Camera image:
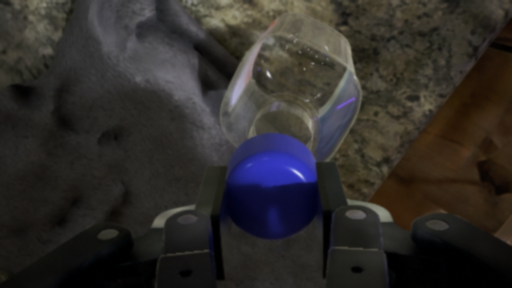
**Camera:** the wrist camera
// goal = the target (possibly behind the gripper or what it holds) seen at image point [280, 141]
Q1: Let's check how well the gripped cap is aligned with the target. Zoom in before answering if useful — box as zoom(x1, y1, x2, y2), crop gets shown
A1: zoom(170, 60, 340, 230)
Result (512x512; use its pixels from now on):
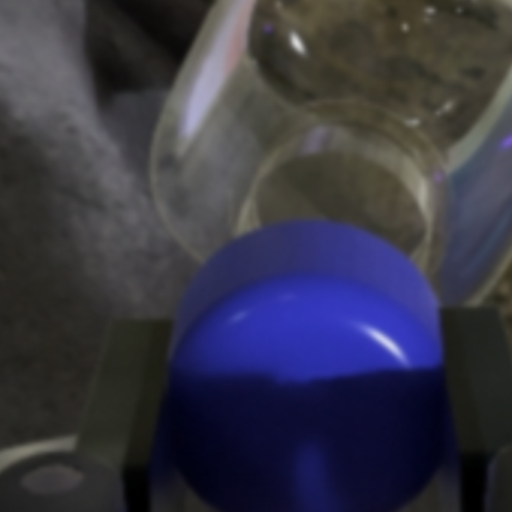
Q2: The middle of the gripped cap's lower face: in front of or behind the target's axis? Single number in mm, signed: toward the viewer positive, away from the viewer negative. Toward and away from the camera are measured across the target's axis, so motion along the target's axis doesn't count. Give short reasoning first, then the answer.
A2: Leading end at (308, 348), target at (331, 244)
Gap along the axis ≈ 30.4 mm
Pushed straight on, it lands at (330, 256)
Its miss has a component of 12.1 px away from the viewer
Scale that way ≈ 7.1 px/mm
Offset = 12.1 / 7.1 = 1.7 mm
So: -1.7
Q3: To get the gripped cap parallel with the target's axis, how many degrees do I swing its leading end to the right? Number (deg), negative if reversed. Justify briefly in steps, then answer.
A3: Leading end at (308, 348)
20 mm back along its center line: (306, 427)
If it were straight, that would be at (290, 427)
The difference has a component of 15.6 px to the right
At about 9.87 px/mm, that's 15.6 / 9.87 = 1.6 mm
Its back end leans asin(1.6 / 20) = 5° that way, so its leading end points to the left
So: 5
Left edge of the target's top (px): (237, 222)
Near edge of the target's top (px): (353, 153)
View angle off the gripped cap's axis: 24°
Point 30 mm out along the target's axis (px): (310, 333)
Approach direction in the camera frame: [0.12, -0.34, 0.93]
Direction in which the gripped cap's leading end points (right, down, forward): [0.04, -0.34, 0.94]
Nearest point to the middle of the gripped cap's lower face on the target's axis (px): (310, 334)
